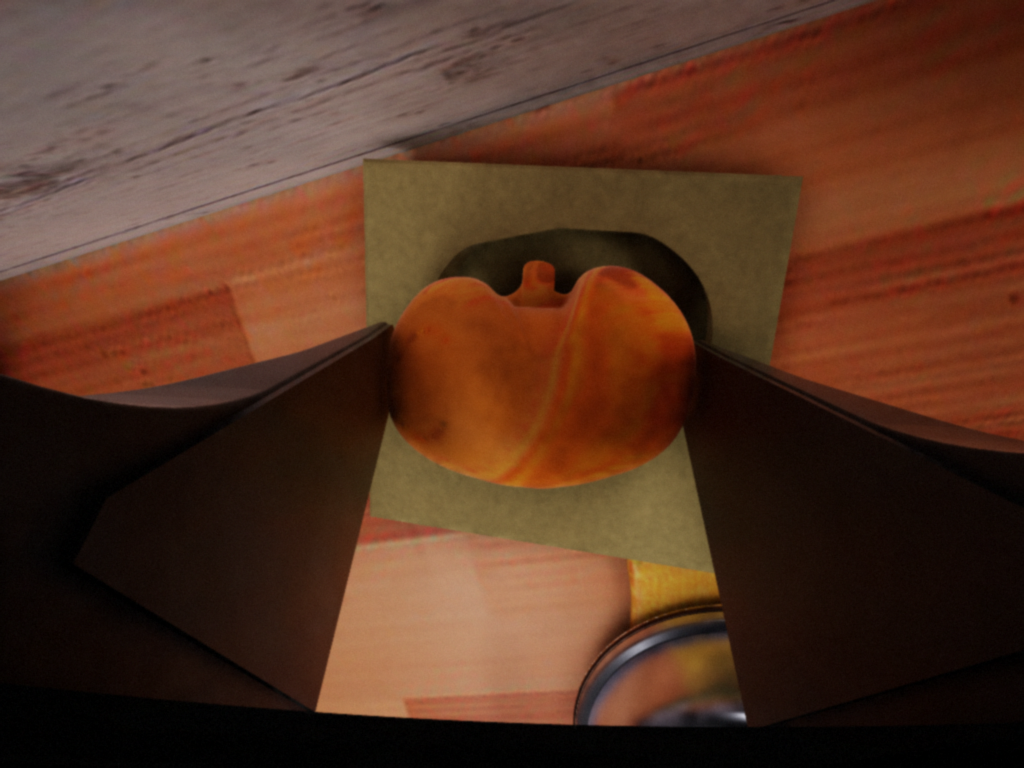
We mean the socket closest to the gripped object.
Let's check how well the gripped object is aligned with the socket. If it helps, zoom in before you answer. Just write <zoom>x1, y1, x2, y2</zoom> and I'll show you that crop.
<zoom>330, 110, 860, 640</zoom>
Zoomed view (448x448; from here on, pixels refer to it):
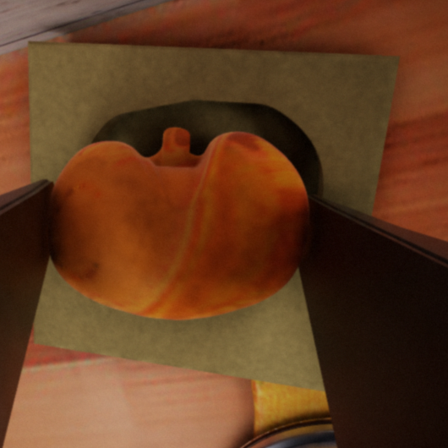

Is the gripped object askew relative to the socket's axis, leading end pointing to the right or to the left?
Left

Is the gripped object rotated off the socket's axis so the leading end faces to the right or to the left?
Left

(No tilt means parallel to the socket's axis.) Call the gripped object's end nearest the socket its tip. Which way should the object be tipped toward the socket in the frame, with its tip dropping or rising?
rising

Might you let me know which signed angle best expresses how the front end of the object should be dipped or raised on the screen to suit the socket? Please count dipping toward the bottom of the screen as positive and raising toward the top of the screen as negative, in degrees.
-3°

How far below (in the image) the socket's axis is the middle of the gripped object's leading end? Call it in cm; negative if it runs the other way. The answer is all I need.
0.6
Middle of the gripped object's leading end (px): (175, 221)
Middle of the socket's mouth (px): (195, 194)
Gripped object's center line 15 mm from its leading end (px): (179, 235)
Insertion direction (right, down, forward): [0.22, -0.27, 0.94]
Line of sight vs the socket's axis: 15°
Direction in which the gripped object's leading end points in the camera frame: [-0.01, -0.23, 0.97]
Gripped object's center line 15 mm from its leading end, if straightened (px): (163, 238)
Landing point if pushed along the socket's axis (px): (181, 213)
